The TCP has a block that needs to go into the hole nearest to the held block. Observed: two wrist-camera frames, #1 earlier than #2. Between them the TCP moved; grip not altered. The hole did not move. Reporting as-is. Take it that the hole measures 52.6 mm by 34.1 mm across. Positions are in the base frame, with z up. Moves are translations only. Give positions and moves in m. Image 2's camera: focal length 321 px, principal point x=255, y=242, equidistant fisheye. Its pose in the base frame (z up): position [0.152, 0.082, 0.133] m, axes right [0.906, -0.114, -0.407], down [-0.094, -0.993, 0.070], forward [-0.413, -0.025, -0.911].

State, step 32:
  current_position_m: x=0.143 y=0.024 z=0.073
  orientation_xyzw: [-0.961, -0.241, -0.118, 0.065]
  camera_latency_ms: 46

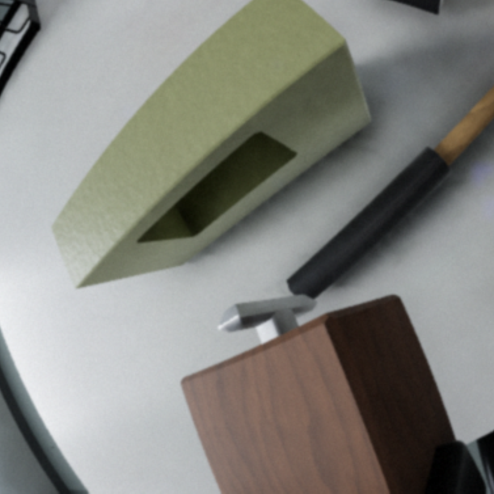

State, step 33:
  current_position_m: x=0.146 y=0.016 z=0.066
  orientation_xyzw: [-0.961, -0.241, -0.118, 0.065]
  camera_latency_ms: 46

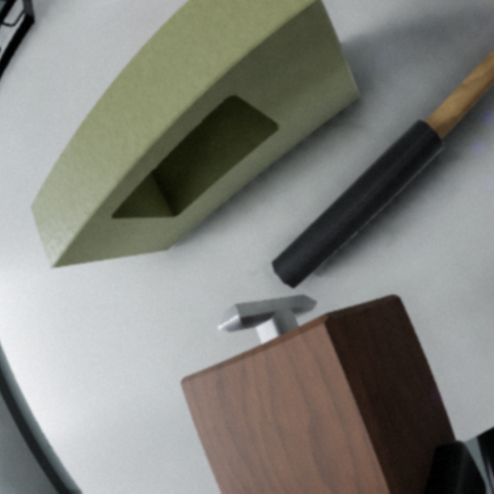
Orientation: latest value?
[-0.961, -0.241, -0.118, 0.065]
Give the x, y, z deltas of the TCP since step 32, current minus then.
x=0.003 y=-0.008 z=-0.007
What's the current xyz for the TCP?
x=0.146 y=0.016 z=0.066
